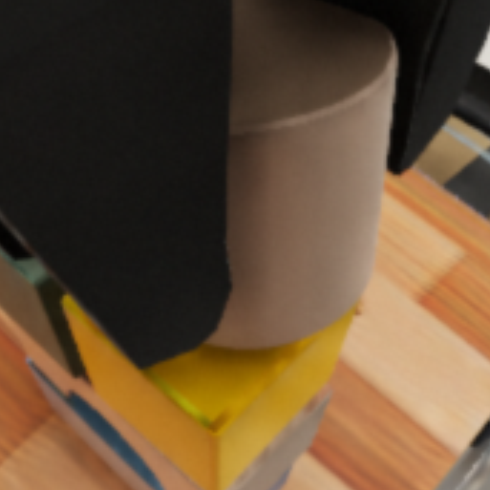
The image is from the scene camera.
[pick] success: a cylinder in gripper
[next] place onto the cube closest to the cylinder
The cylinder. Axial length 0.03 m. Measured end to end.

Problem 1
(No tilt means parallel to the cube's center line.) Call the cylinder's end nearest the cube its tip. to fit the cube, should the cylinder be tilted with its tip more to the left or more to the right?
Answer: left
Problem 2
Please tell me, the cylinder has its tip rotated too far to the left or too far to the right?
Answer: Too far to the right.
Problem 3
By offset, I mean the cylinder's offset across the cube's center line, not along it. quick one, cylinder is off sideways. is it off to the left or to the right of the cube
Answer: to the right
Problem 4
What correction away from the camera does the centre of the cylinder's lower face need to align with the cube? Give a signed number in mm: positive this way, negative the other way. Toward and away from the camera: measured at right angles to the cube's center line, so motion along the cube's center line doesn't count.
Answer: -2
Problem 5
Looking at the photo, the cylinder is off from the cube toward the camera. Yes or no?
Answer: No
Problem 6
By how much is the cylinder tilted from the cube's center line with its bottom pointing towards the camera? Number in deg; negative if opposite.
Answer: 5
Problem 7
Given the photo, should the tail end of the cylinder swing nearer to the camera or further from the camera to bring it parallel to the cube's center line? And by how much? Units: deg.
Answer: Nearer, 5°
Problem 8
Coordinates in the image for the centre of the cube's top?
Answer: [212, 286]
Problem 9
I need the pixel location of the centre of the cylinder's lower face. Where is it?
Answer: [256, 254]
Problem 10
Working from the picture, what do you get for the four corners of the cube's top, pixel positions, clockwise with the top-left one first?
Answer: [55, 297], [214, 173], [368, 282], [214, 437]
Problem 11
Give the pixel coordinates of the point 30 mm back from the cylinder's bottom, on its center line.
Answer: [234, 39]
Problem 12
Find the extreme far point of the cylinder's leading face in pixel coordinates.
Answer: [259, 177]
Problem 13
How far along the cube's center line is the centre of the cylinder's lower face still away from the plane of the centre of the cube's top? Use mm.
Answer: 5 mm
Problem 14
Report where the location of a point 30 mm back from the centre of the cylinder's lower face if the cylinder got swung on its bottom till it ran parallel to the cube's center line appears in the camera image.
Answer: [280, 53]
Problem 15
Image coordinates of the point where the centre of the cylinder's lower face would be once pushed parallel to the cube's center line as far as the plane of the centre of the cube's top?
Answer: [253, 277]
